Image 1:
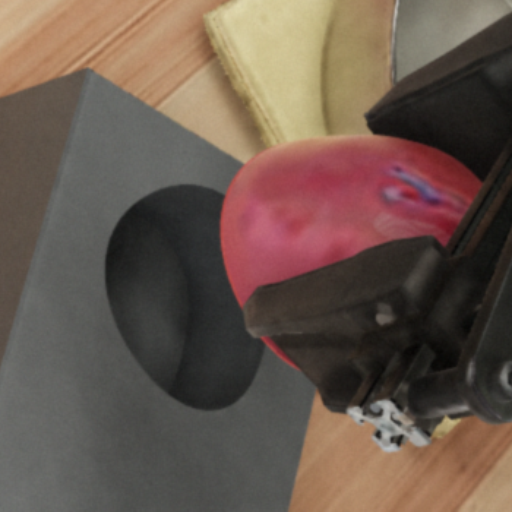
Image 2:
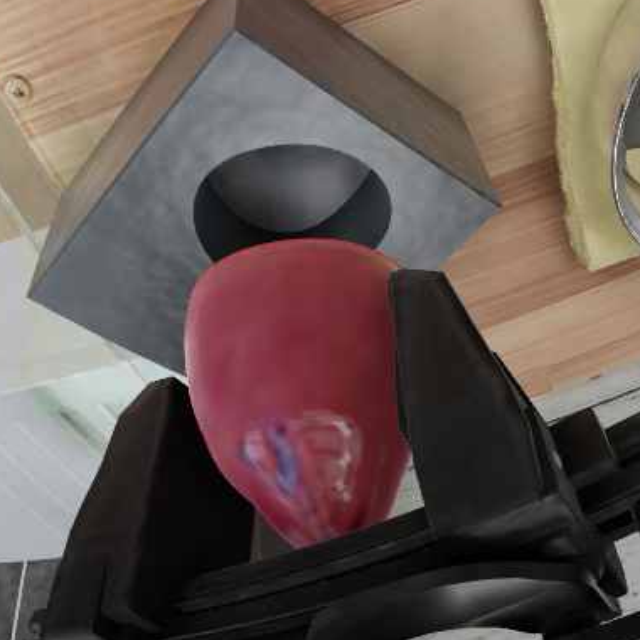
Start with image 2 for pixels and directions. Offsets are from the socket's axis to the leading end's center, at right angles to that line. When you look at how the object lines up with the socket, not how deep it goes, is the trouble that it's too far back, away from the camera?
No
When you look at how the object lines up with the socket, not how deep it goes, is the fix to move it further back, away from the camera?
Yes
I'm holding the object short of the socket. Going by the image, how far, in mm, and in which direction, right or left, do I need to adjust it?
1 mm, left
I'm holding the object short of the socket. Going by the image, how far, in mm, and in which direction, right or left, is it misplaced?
1 mm, right
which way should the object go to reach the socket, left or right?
left
